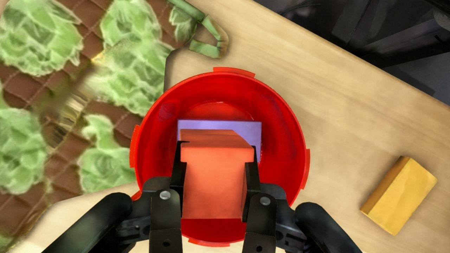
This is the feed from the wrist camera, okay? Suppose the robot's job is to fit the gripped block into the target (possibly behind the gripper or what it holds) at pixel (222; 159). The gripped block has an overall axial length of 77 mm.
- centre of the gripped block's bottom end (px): (205, 155)
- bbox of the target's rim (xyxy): [137, 74, 304, 241]
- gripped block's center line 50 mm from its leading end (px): (211, 171)
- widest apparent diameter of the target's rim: 169 px
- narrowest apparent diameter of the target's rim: 165 px
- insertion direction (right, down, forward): [-0.10, -0.04, 0.99]
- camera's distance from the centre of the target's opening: 30.2 cm
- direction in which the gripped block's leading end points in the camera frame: [-0.11, -0.11, 0.99]
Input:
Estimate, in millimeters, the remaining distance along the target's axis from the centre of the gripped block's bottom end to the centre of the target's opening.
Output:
Can't tell exactly when looking along the axis: about 22 to 53 mm. A look from the side would help.
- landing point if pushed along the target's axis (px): (203, 149)
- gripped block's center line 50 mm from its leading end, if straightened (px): (209, 165)
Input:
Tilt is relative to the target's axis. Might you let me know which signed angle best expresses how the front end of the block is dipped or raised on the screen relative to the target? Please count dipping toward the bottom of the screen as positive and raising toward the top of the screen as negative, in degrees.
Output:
-4°
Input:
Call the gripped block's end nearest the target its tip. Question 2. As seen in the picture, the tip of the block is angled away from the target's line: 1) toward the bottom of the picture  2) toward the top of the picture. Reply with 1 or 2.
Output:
2
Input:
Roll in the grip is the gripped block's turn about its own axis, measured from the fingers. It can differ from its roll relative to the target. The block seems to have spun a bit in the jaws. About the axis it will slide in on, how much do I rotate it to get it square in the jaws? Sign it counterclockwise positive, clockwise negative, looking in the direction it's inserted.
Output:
-2°
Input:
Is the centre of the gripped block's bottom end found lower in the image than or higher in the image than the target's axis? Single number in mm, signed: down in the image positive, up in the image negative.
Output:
-7.6
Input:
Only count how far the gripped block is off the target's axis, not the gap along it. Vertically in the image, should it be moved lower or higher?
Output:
Lower
